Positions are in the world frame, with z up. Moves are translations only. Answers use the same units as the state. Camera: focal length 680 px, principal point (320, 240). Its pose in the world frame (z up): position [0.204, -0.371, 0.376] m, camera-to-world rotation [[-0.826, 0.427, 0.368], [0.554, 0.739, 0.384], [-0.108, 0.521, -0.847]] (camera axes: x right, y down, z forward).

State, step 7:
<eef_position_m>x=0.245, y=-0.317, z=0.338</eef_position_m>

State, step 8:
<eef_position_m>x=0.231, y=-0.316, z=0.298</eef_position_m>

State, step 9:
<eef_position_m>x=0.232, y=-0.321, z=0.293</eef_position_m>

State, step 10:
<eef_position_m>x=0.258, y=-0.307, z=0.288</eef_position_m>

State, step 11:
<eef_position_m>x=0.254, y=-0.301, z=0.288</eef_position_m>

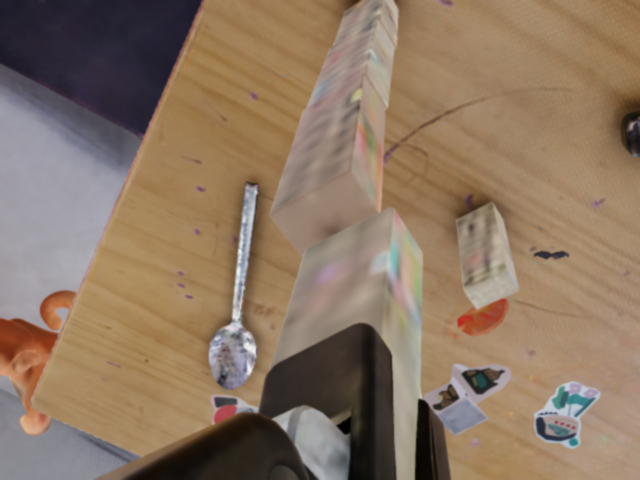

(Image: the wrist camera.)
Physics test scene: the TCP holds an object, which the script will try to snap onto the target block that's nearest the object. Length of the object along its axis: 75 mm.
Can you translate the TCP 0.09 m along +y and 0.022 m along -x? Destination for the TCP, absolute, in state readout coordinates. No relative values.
x=0.232, y=-0.211, z=0.288

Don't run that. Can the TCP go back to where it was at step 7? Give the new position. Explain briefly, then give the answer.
Now at x=0.254, y=-0.301, z=0.288
Move by x=-0.009, y=-0.016, z=0.050
x: 0.254 - 0.009 = 0.245
y: -0.301 - 0.016 = -0.317
z: 0.288 + 0.050 = 0.338
Final answer: x=0.245, y=-0.317, z=0.338

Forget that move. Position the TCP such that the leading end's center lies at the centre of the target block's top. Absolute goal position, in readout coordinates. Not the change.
x=0.261, y=-0.310, z=0.278
